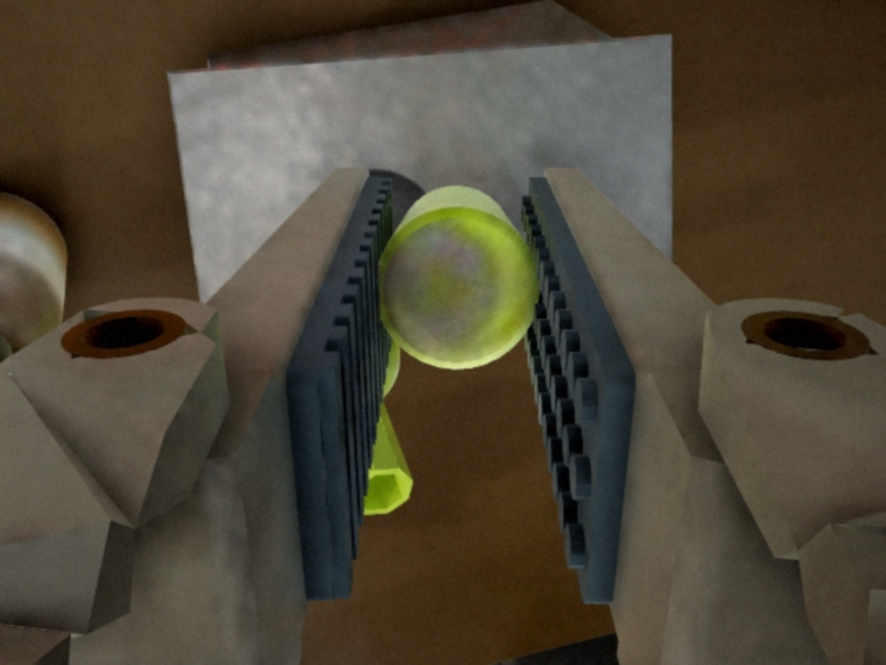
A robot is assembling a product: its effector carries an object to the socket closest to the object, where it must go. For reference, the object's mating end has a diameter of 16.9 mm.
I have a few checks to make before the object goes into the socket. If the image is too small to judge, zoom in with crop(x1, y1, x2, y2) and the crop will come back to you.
crop(220, 30, 640, 450)
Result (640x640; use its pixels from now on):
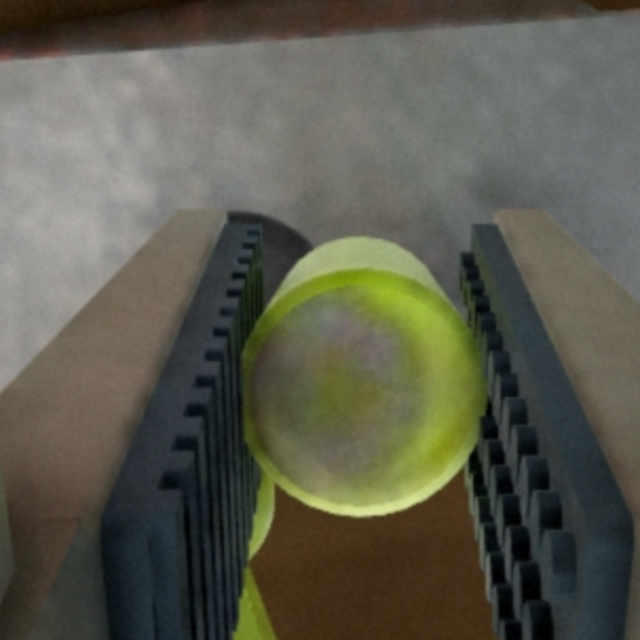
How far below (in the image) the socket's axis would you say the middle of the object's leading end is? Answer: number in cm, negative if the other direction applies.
0.0
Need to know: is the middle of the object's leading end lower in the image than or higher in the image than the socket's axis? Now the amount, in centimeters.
0.0 cm
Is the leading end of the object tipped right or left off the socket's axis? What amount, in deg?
0°
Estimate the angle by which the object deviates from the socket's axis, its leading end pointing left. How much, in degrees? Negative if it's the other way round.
0
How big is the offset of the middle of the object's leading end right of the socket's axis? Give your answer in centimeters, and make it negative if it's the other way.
1.3
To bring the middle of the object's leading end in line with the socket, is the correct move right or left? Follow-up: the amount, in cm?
Left, 1.3 cm
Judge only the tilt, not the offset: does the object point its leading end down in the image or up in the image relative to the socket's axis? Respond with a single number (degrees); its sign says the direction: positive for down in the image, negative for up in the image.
-1
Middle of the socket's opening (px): [238, 312]
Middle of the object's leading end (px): [359, 323]
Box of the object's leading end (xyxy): [273, 236, 445, 407]
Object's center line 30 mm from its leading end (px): [360, 380]
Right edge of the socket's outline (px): [337, 312]
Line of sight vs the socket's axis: 8°
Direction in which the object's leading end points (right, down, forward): [0.01, -0.25, 0.97]
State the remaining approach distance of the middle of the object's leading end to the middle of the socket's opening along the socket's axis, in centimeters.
Hard to tell when looking along the axis: roughly 0.7 to 2.2 cm. A side view would settle it.
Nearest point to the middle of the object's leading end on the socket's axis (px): [227, 326]
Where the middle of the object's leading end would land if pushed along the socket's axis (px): [358, 309]
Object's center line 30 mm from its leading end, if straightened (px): [363, 376]
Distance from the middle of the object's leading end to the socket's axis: 1.3 cm
